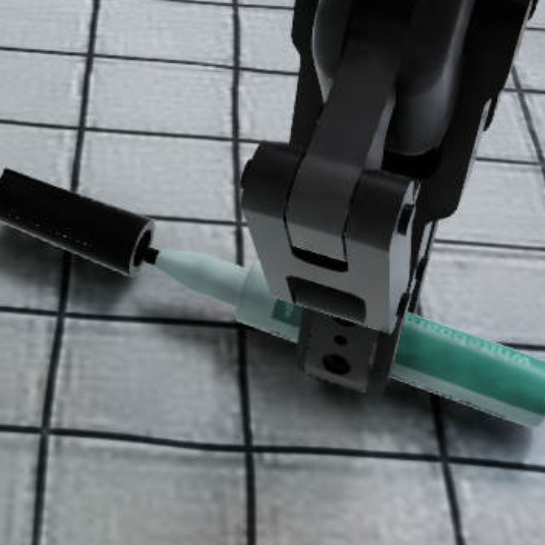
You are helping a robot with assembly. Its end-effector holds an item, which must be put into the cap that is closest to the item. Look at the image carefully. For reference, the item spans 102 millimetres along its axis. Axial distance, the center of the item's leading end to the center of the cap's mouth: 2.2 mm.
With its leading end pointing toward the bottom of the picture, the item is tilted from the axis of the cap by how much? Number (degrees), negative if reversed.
1
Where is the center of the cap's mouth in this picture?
(142, 248)
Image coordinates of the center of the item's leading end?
(147, 254)
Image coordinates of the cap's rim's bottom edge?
(135, 267)
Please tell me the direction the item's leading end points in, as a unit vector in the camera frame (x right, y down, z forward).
[-0.91, -0.33, 0.27]
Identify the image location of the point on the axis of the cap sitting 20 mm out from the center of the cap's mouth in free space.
(214, 275)
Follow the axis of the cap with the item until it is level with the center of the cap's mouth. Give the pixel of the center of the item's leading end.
(139, 251)
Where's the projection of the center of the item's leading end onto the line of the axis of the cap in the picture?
(149, 251)
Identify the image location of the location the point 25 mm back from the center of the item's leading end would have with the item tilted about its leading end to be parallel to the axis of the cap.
(238, 289)
